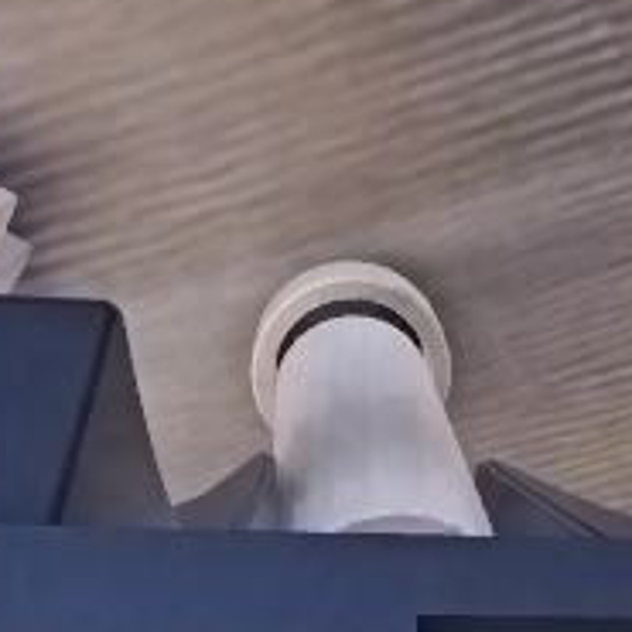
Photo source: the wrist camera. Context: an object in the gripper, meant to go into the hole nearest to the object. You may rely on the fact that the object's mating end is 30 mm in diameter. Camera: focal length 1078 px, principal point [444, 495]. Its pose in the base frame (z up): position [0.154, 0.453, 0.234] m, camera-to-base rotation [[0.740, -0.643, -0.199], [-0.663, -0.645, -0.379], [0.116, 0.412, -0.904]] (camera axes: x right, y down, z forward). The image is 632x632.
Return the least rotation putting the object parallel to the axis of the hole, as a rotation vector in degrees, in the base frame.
[0, -1, 0]

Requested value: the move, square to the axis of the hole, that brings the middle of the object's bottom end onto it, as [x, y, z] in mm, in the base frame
[-1.5, -2.0, 0.0]

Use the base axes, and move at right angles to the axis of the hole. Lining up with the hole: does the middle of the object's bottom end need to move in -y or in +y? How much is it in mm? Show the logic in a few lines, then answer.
Move right ≈ 0.0 mm, along [0.80, -0.60, 0.00]
Move away from the camera ≈ 2.5 mm, along [-0.60, -0.80, 0.00]
y: 0.0 × -0.6 + 2.5 × -0.8 = -2.0 mm
Answer: 2.0 mm -y

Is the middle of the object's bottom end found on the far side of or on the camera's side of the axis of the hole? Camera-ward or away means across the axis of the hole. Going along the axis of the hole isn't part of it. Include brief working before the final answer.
Leading end at [354, 391], hole at [352, 376]
Gap along the axis ≈ 17.2 mm
Pushed straight in, it lands at [350, 364]
Its miss has a component of 11.5 px towards the camera
Scale that way ≈ 4.56 px/mm
Offset = 11.5 / 4.56 = 2.5 mm
Answer: camera's side

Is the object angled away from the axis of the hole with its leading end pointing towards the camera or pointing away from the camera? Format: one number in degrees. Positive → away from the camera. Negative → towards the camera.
+1

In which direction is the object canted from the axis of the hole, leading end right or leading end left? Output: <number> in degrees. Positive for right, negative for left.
-1

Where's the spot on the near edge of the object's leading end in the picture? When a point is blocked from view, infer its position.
[344, 316]

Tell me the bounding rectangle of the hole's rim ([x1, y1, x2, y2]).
[271, 298, 431, 449]

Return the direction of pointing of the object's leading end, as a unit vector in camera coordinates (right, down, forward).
[-0.13, -0.40, 0.91]

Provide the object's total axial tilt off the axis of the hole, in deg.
1
